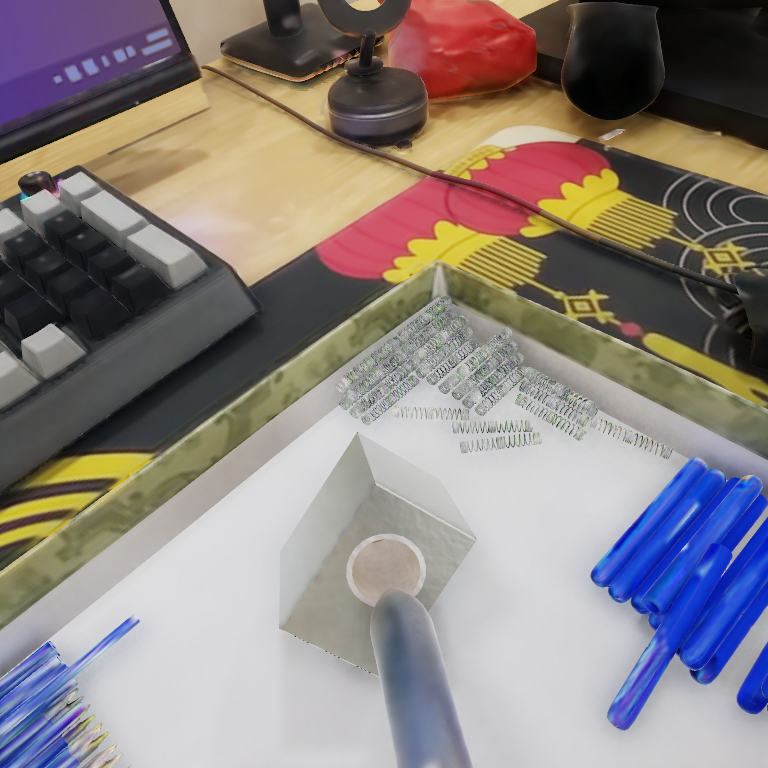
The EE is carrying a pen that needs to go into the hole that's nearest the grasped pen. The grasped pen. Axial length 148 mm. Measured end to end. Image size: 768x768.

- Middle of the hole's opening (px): (386, 571)
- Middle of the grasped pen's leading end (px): (393, 600)
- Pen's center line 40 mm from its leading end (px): (425, 723)
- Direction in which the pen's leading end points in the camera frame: [-0.12, -0.21, 0.97]
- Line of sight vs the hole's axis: 29 degrees
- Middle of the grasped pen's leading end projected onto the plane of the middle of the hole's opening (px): (391, 592)
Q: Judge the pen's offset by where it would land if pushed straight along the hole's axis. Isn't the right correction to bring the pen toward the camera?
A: Yes
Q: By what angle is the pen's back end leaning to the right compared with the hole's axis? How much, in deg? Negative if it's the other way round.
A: -1
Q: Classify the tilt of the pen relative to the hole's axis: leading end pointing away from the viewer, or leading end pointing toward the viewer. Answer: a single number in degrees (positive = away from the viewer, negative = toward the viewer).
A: 1
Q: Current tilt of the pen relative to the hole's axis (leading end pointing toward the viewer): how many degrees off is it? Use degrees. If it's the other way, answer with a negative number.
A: -1
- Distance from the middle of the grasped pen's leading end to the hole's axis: 5.3 mm
